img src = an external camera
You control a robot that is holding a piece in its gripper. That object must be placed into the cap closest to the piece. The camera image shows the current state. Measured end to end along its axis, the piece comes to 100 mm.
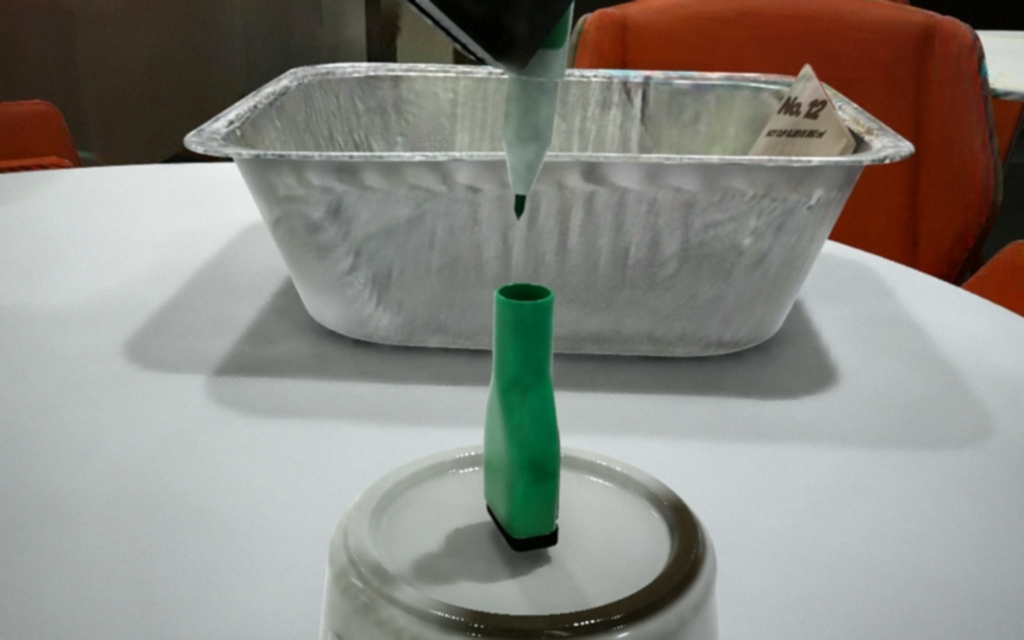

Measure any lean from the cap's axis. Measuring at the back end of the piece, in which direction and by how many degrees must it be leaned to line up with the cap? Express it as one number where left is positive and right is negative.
+5°
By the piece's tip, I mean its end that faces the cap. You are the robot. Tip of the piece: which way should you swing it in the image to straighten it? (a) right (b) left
a
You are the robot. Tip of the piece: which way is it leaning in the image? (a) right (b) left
b
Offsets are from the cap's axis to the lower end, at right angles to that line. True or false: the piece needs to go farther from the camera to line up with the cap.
True
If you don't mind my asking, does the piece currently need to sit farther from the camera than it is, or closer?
farther
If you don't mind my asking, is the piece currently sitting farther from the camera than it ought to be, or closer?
closer
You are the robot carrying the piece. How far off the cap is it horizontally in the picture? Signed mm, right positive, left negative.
-1 mm
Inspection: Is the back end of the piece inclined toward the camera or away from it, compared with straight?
The back end is inclined 3° away from the camera.
